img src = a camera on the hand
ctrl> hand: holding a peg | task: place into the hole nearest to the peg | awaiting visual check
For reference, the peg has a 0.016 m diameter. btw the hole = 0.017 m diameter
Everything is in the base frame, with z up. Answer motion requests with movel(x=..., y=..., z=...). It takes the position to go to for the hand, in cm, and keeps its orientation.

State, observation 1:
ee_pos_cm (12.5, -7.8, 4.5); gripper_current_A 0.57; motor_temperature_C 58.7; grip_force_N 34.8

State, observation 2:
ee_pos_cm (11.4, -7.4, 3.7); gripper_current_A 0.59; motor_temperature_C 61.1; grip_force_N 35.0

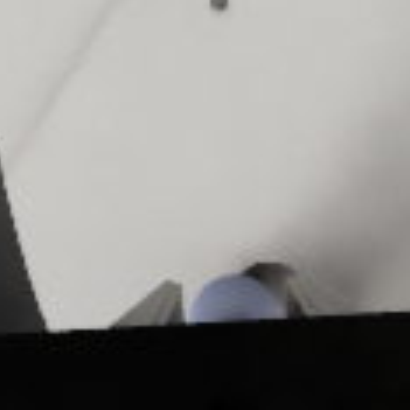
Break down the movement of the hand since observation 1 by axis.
(-1.1, 0.4, -0.8)
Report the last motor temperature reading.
61.1 C
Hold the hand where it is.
movel(x=11.4, y=-7.4, z=3.7)
